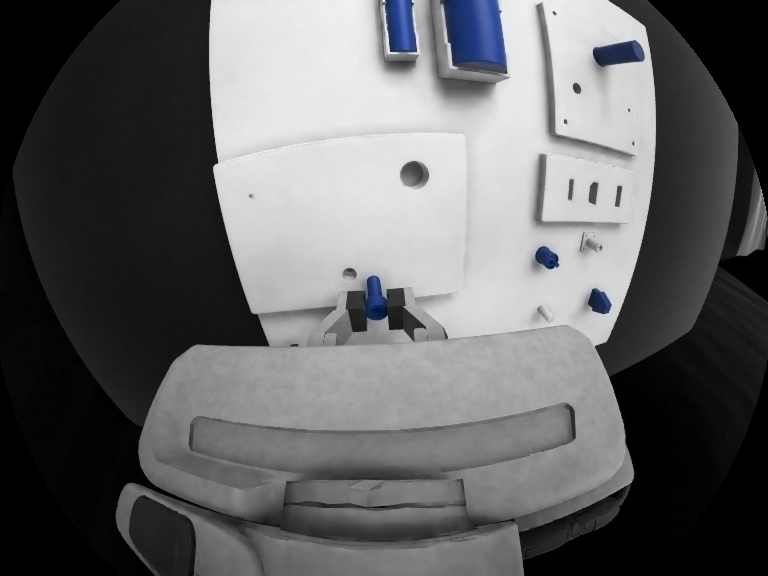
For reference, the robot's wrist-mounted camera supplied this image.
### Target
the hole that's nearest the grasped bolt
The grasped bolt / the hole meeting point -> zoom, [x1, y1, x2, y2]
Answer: [320, 230, 430, 340]
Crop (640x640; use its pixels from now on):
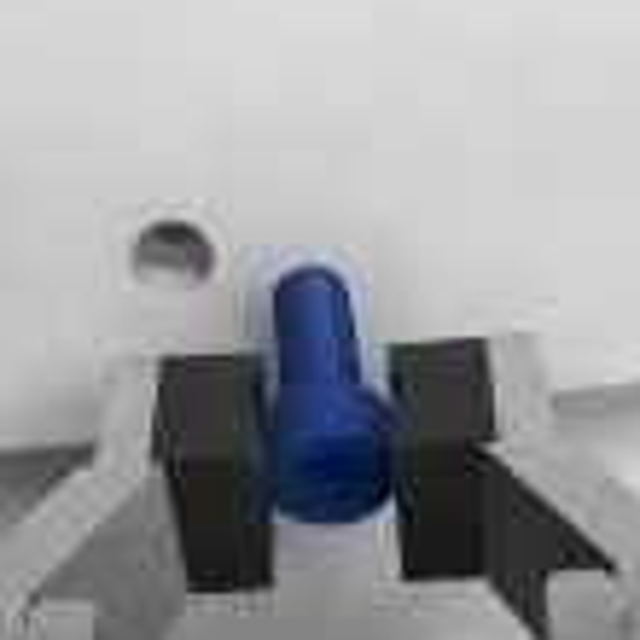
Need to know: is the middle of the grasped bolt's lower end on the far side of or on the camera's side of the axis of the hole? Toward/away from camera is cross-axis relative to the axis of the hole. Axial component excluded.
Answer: Far side
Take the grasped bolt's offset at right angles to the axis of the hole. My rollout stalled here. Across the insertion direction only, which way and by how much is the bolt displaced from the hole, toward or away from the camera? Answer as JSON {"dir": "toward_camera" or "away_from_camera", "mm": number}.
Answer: {"dir": "away_from_camera", "mm": 2.3}
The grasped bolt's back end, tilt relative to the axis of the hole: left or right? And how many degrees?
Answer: Right, 1 degree
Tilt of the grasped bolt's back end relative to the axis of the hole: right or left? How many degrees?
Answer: Right, 1 degree
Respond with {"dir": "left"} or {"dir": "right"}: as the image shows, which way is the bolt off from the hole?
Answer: {"dir": "right"}
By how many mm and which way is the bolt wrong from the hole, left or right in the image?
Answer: 14.9 mm right
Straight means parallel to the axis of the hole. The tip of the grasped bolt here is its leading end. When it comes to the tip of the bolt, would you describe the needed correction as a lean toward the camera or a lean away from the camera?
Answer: Away
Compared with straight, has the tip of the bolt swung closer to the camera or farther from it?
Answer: closer
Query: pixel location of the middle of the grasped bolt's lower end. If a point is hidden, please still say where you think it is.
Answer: [311, 295]
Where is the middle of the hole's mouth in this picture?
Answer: [171, 260]
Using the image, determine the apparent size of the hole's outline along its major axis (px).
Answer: 83 px
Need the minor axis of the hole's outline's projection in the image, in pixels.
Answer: 74 px
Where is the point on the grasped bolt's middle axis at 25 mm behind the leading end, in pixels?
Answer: [330, 460]
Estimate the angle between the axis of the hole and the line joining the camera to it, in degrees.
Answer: 26 degrees
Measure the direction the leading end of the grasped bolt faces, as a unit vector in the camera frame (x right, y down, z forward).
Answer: [-0.10, -0.65, 0.75]
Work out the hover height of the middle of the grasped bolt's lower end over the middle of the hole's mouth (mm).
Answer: 4.9 mm
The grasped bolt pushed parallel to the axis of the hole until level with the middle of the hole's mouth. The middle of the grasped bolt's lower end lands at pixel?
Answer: [308, 274]
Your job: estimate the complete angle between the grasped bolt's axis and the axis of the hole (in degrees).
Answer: 12 degrees
